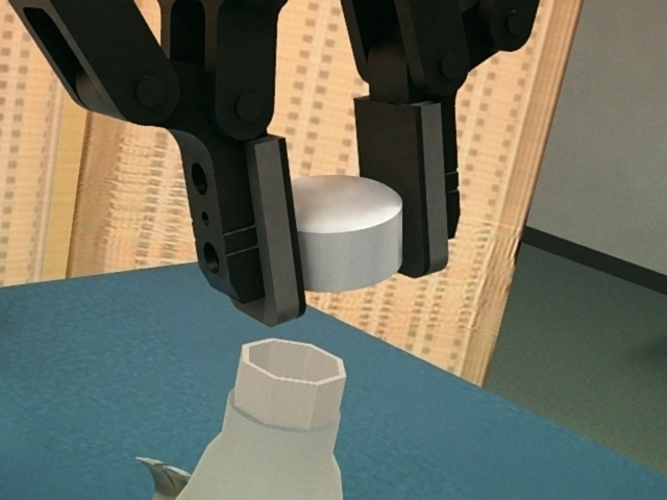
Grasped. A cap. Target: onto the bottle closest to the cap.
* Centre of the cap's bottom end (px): (330, 259)
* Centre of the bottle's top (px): (293, 360)
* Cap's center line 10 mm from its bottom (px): (329, 216)
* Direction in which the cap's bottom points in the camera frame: [0.02, 0.91, 0.42]
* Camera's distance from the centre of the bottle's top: 22.7 cm
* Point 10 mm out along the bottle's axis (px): (302, 319)
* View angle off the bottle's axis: 68°
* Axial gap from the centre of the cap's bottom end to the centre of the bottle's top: 26.4 mm
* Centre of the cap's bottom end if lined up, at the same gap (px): (316, 250)
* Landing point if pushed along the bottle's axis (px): (307, 372)
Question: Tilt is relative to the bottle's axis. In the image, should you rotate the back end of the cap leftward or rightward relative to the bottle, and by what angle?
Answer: Rightward, 12°
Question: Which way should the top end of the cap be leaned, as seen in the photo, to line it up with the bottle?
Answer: Right
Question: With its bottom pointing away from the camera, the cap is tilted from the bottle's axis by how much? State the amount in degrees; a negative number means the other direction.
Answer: +10
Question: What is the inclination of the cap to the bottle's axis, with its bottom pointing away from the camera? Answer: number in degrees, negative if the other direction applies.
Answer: +10
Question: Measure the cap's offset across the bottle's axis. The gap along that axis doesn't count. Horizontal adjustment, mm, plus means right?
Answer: -3.5 mm
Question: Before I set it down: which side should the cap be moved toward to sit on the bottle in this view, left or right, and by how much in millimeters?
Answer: Left, 3.5 millimeters
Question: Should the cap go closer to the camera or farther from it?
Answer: Farther
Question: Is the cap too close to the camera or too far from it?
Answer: Too close
